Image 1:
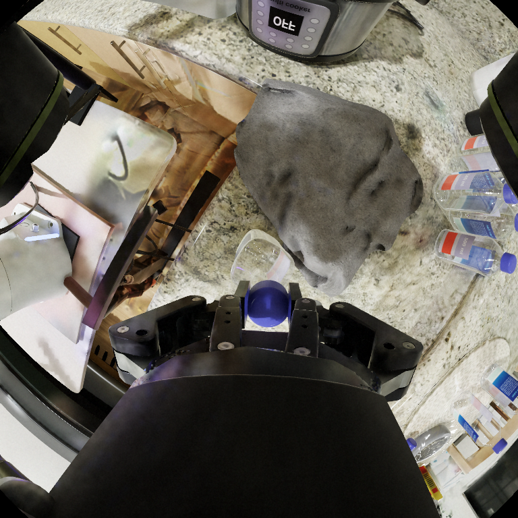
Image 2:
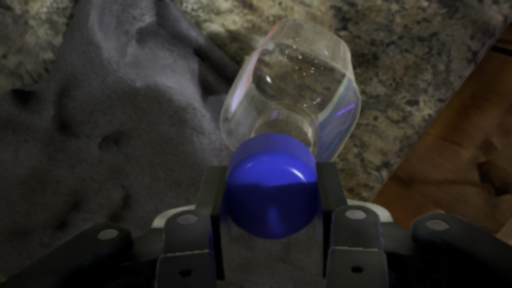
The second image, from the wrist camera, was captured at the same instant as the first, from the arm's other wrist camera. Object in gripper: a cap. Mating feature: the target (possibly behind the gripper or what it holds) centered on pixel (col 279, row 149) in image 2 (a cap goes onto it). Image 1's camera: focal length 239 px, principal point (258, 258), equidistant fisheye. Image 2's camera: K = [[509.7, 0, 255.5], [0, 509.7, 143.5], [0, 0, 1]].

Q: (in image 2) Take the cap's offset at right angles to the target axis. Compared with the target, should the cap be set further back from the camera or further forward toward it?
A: Further back

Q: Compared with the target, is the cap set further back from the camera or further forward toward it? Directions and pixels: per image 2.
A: Further forward

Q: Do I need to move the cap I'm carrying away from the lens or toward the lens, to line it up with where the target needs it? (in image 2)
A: I need to move it away from the lens.

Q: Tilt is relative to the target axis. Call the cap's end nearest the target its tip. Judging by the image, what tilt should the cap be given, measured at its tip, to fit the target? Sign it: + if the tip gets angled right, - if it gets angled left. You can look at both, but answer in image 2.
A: 4.6°

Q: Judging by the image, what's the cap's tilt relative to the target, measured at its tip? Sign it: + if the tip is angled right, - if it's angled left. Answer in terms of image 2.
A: -4.6°
